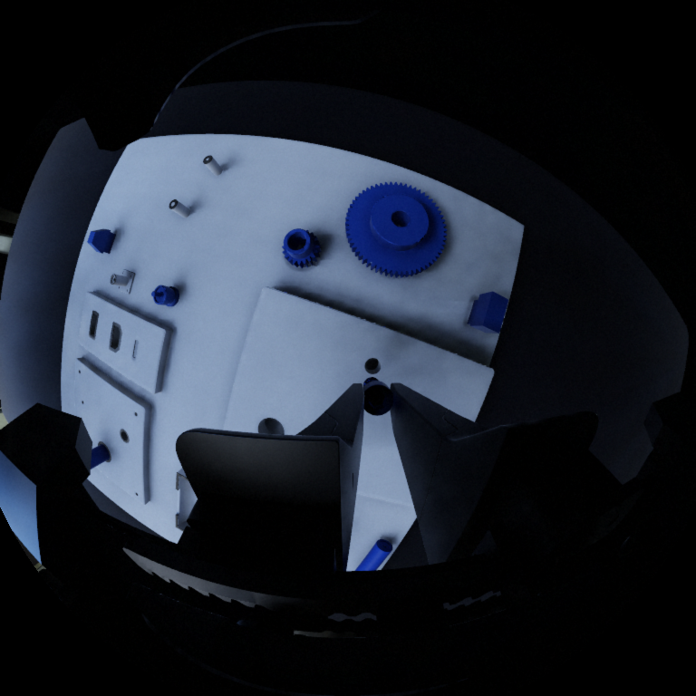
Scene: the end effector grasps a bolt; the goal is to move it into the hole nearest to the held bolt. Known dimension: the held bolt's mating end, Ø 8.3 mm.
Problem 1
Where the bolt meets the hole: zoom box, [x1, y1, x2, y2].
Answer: [330, 320, 430, 420]
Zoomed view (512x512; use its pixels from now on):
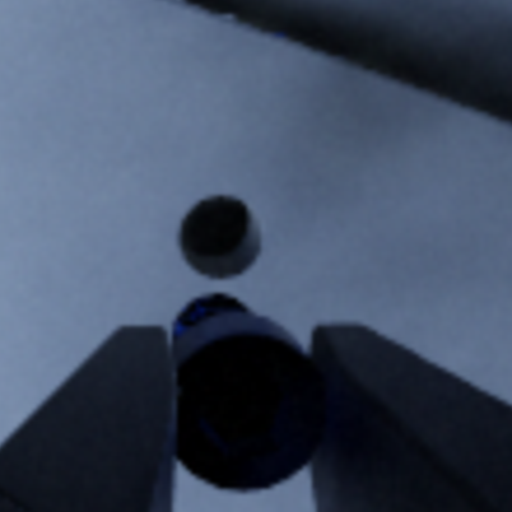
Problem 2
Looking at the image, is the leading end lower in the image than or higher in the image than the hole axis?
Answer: Lower
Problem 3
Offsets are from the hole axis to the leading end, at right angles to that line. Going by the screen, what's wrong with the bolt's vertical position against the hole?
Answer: It's low
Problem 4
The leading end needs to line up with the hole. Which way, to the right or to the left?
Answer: Right
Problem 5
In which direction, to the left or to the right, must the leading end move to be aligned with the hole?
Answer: Right
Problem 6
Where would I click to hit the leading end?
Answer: [214, 334]
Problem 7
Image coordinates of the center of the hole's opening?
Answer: [221, 237]
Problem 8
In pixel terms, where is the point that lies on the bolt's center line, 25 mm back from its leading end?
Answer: [242, 402]
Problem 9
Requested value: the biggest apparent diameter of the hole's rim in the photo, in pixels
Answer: 83 px
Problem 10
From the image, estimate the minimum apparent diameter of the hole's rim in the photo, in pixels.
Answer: 81 px
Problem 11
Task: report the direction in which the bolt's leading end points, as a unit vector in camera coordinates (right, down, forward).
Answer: [0.00, -0.08, 1.00]
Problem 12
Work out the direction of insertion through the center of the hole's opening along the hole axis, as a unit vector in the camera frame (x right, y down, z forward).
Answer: [0.01, -0.08, 1.00]
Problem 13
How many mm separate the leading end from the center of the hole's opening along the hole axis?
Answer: Unclear from nearly end-on: roughly 14 to 30 mm. A side view would settle it.
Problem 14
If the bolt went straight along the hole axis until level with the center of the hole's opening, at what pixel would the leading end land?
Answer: [201, 299]
